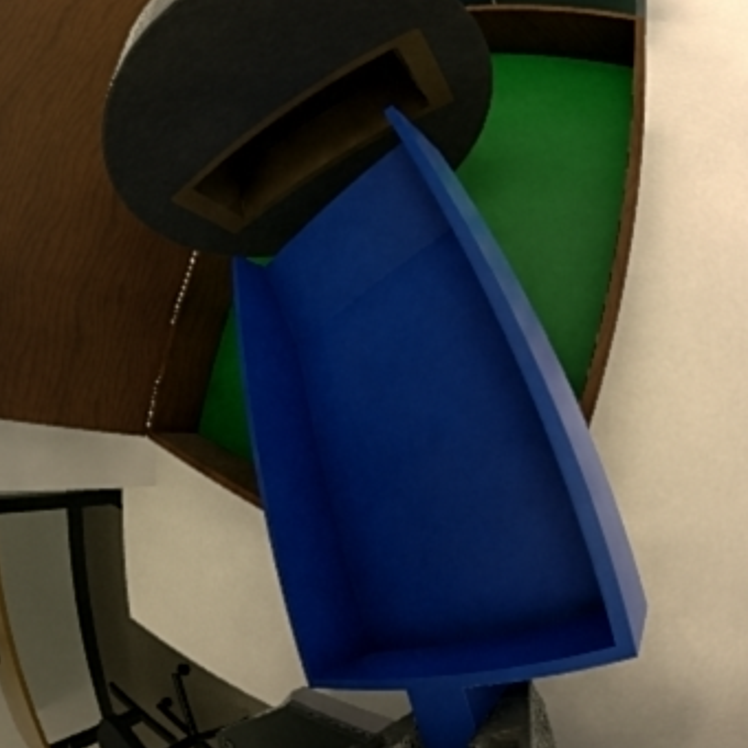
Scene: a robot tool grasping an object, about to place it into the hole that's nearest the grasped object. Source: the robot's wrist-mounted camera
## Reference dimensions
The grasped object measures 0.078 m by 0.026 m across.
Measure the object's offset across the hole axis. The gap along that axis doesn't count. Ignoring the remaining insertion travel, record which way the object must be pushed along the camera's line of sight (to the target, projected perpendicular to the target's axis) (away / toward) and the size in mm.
Toward, 17 mm
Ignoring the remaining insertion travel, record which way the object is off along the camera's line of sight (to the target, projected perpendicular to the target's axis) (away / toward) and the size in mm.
Away, 17 mm
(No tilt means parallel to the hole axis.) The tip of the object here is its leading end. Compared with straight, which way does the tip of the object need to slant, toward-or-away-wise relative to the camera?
Toward the camera
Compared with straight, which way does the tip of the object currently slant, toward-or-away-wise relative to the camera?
Away from the camera
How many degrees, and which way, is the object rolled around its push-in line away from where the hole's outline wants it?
11° counterclockwise.
